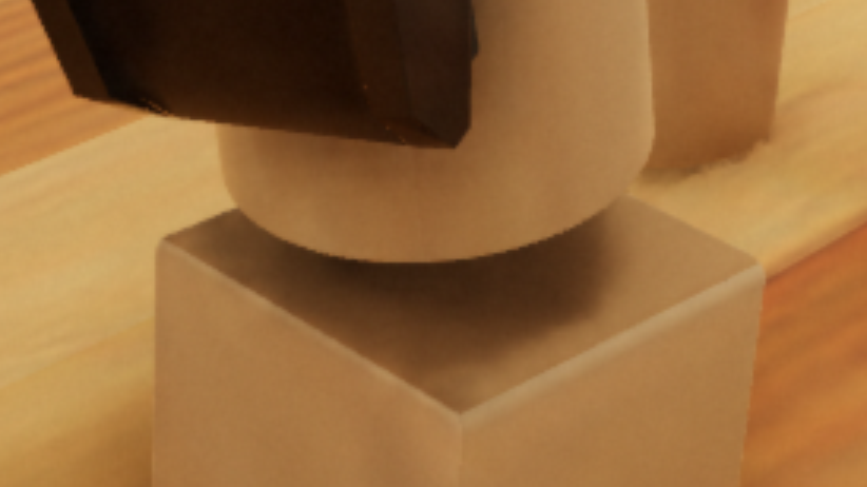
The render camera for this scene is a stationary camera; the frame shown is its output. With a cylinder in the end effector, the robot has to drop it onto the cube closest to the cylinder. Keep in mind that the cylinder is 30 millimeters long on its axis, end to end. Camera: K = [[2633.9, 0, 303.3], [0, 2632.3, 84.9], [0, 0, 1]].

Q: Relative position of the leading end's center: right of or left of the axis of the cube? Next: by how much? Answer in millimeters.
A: left, 2.0 mm

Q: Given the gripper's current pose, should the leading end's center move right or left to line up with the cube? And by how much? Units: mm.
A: right, 2.0 mm

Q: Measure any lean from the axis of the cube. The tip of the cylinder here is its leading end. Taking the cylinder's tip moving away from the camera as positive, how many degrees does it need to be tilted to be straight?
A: -4°

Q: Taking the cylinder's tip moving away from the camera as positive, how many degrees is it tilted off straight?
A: 4°

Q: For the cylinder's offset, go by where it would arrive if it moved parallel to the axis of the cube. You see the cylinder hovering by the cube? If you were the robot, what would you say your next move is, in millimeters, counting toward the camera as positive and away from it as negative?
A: +1.8 mm

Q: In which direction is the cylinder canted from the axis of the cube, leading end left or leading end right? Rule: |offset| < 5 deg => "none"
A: right

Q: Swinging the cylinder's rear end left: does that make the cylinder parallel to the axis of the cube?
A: no

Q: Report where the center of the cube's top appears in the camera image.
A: (460, 245)

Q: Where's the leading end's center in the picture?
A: (436, 144)

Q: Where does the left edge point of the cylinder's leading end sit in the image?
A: (222, 157)

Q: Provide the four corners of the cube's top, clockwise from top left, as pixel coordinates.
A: (148, 232), (460, 105), (774, 258), (461, 417)

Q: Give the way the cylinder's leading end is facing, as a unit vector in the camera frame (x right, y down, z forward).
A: [0.12, 0.87, 0.49]

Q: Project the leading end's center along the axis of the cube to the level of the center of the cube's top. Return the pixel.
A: (431, 230)
